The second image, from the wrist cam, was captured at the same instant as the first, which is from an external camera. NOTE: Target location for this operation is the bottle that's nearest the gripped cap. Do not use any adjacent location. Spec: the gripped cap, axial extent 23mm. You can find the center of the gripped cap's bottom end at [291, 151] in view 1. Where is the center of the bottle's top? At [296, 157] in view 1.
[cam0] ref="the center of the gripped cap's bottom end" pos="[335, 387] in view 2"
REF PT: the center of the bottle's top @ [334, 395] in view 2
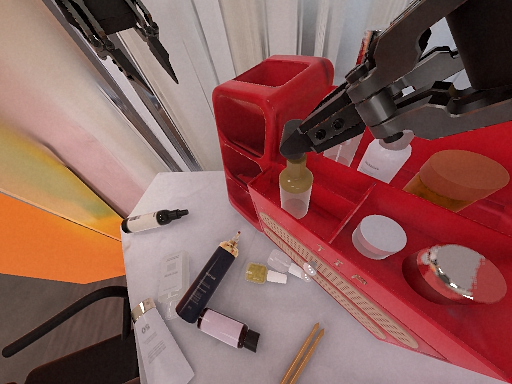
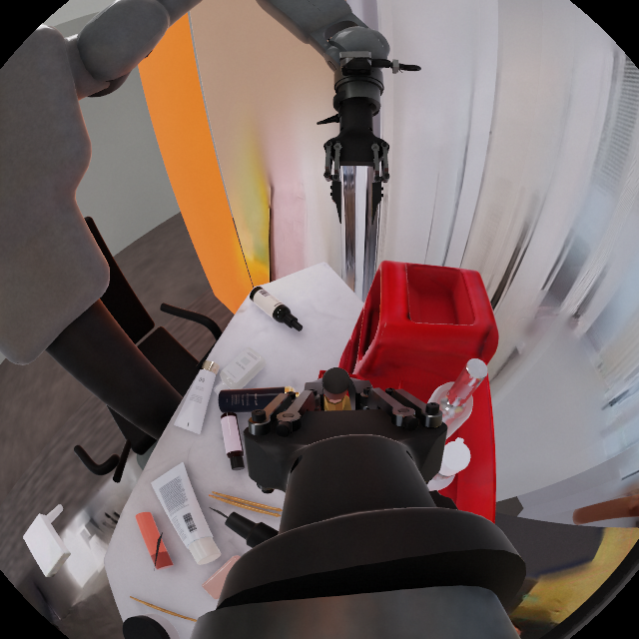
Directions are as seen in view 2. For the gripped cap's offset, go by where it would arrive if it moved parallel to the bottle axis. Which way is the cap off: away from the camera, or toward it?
away
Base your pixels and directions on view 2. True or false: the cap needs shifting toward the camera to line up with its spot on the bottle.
True
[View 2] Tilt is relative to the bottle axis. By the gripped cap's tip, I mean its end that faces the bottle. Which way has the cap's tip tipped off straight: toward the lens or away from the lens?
Away from the lens, by 13.0°.
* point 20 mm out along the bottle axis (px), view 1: [297, 137]
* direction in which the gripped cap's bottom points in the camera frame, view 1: [-0.05, 0.53, 0.84]
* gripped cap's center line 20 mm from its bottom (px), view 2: [336, 381]
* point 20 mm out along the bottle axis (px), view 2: [333, 384]
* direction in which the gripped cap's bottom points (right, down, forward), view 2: [0.02, 0.48, 0.88]
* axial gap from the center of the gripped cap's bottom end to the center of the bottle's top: 4.5 mm
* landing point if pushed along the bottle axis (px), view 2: [335, 390]
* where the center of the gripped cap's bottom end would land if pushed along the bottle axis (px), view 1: [291, 155]
